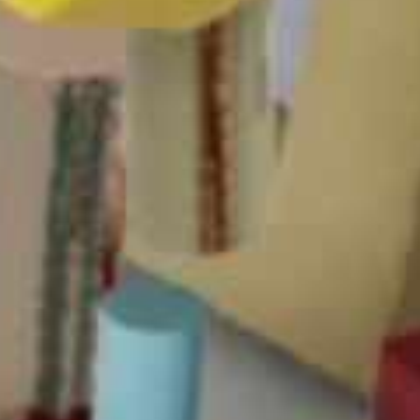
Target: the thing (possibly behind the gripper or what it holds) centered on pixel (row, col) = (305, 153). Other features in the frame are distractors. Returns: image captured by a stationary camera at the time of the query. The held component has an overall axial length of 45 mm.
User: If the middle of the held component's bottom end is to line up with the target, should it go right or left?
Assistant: left
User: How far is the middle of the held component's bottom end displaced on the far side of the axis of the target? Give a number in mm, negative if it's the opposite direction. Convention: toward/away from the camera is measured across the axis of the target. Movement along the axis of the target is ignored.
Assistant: -3
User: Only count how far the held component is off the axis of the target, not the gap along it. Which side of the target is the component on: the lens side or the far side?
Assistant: the lens side
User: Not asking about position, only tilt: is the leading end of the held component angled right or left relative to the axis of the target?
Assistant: right
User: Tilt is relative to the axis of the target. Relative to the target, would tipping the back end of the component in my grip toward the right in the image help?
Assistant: Yes
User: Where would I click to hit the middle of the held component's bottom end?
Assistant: (200, 219)
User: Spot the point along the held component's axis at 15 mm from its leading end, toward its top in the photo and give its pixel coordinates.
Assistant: (197, 65)
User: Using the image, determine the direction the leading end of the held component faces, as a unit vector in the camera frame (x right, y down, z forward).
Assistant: [0.01, 0.86, 0.51]
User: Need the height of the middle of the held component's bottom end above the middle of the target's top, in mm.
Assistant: 10 mm
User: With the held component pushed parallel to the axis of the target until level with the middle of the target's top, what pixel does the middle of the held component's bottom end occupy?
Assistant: (193, 324)
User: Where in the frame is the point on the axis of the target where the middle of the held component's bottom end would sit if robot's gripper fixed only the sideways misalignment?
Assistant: (160, 200)
